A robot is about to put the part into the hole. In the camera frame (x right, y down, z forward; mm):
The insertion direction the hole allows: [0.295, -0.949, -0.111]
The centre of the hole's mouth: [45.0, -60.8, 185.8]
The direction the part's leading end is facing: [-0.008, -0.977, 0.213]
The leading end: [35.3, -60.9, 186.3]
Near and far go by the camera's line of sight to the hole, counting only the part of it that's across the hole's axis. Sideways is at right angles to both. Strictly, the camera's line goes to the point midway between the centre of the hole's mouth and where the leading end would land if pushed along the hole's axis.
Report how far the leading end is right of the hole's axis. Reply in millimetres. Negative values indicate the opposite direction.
-9.2
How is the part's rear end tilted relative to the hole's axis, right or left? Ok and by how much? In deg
Right, 19 degrees
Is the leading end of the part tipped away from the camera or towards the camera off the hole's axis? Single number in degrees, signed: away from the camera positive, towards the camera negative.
17
